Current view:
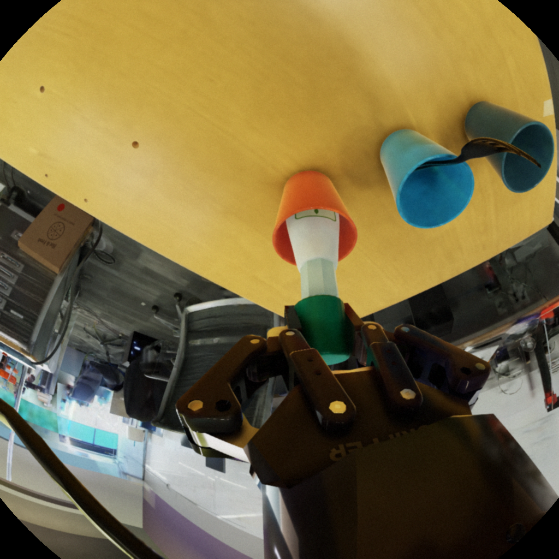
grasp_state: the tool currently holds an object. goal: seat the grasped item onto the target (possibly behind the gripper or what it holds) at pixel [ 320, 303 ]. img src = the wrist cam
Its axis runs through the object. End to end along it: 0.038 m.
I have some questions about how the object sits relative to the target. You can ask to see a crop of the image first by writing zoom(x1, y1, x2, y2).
zoom(250, 250, 400, 400)
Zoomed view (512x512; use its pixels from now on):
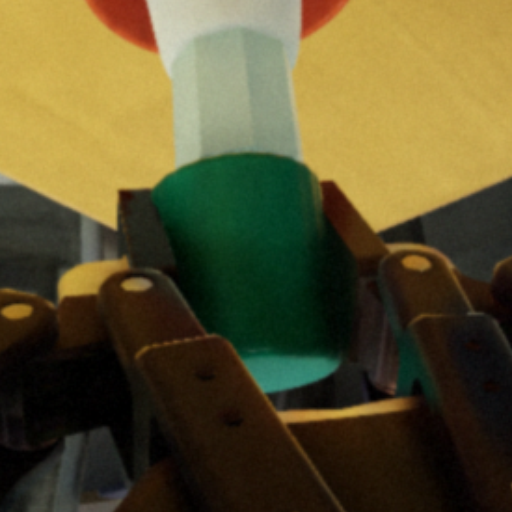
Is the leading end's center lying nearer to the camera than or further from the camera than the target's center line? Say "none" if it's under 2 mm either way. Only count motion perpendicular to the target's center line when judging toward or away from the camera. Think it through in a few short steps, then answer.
Leading end at (233, 190), target at (241, 182)
Gap along the axis ≈ 9.5 mm
Pushed straight on, it lands at (230, 150)
Its miss has a component of 32.6 px nearer to the camera
Scale that way ≈ 2.44 px/mm
Offset = 32.6 / 2.44 = 13.4 mm
So: Nearer
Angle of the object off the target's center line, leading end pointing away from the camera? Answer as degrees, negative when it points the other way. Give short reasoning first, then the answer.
Leading end at (233, 190)
30 mm back along its center line: (248, 335)
If it were straight, that would be at (243, 332)
The difference has a component of 3.3 px further from the camera
At about 1.83 px/mm, that's 3.3 / 1.83 = 1.8 mm
Its rear end leans asin(1.8 / 30) = 3° that way, so its leading end points nearer to the camera
So: -3
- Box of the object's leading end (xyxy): [147, 147, 319, 226]
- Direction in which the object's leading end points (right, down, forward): [-0.02, -0.84, 0.55]
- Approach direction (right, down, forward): [0.01, -0.81, 0.59]
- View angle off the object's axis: 64°
